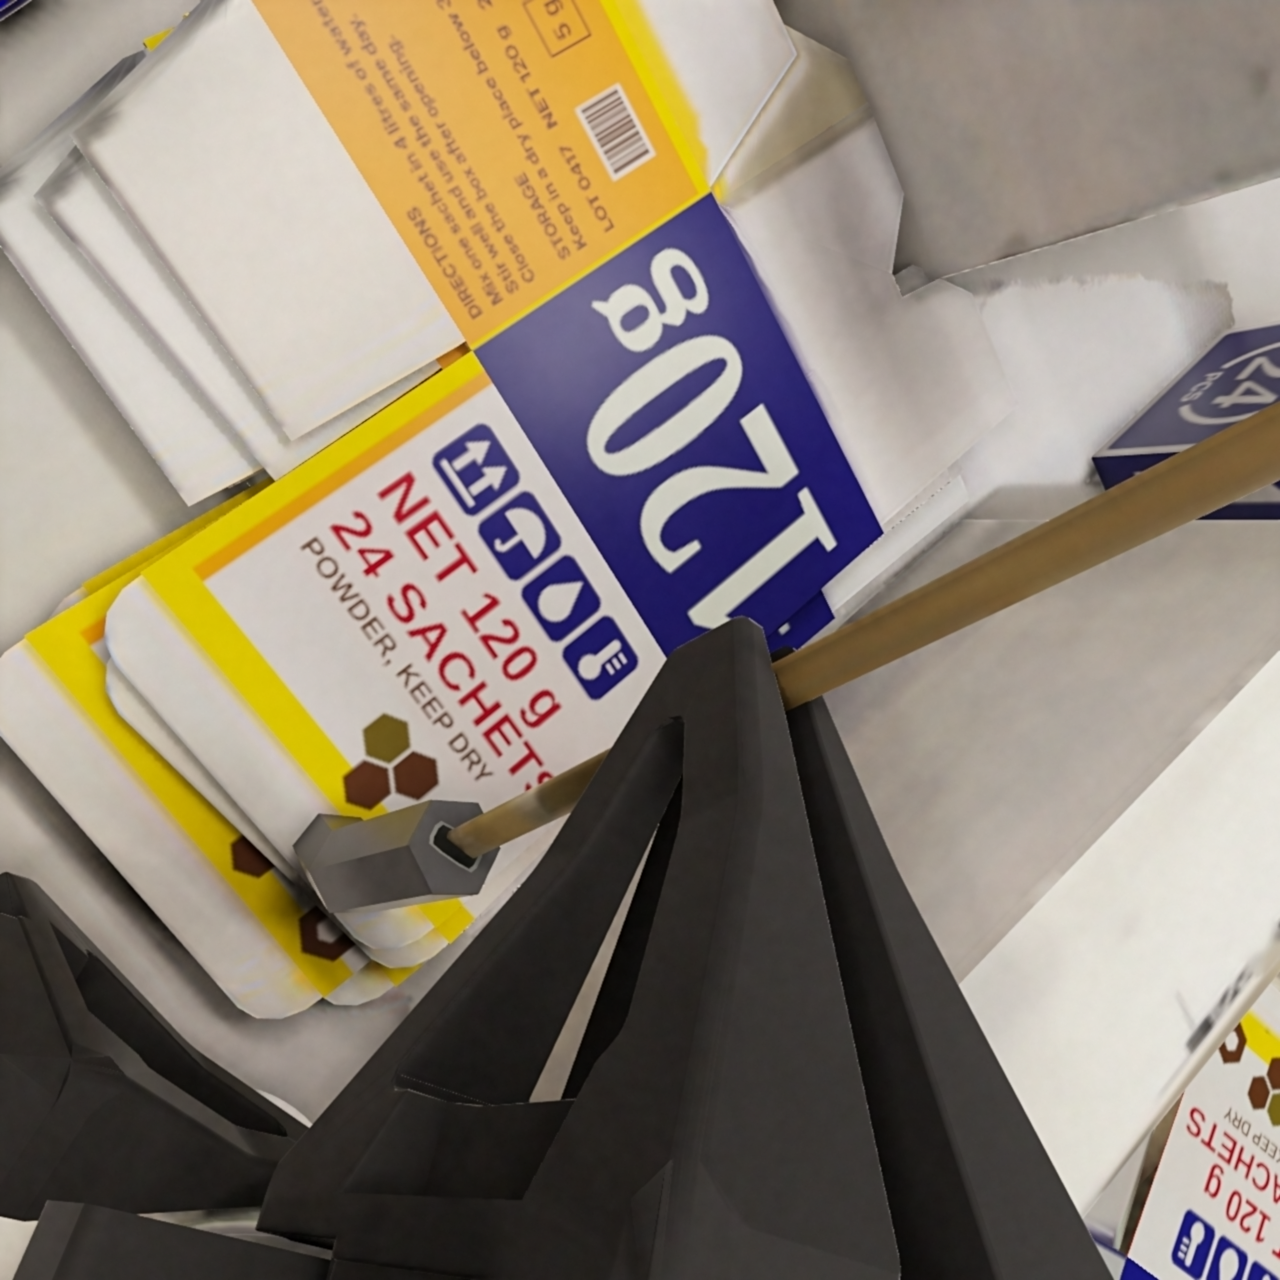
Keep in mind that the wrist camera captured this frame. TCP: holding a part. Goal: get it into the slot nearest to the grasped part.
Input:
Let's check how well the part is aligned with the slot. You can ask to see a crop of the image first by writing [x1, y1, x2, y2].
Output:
[400, 750, 540, 890]
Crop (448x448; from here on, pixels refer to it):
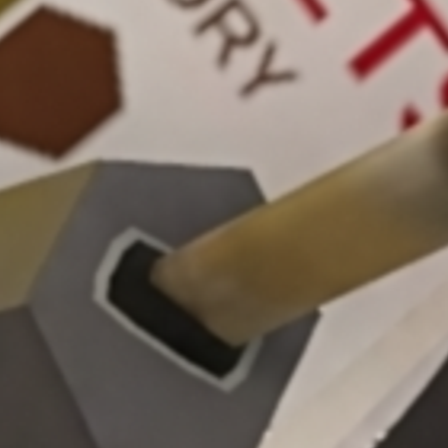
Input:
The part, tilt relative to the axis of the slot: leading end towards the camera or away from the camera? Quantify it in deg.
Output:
towards, 2°
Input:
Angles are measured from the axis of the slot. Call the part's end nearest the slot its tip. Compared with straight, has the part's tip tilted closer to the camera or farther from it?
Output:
Closer to the camera.
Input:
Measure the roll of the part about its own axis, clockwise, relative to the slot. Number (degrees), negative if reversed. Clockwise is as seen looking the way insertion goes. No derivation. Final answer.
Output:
5
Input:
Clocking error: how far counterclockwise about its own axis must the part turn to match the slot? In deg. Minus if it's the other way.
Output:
5
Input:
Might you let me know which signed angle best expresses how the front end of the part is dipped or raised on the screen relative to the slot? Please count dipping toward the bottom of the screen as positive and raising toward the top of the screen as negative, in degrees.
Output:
+7°
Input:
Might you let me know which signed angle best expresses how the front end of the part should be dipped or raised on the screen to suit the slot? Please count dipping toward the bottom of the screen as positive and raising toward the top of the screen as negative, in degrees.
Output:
-7°
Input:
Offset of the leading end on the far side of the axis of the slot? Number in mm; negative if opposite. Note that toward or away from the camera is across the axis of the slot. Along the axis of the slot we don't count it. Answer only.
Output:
1
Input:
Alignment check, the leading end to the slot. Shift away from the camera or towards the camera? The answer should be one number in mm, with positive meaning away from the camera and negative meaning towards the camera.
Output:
-1
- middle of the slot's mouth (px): x=180, y=309
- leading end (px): x=199, y=302
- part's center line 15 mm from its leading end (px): x=359, y=223
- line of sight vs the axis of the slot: 31°
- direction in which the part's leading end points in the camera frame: [-0.63, 0.39, 0.67]
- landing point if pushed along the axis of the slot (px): x=188, y=304
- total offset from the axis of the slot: 1 mm
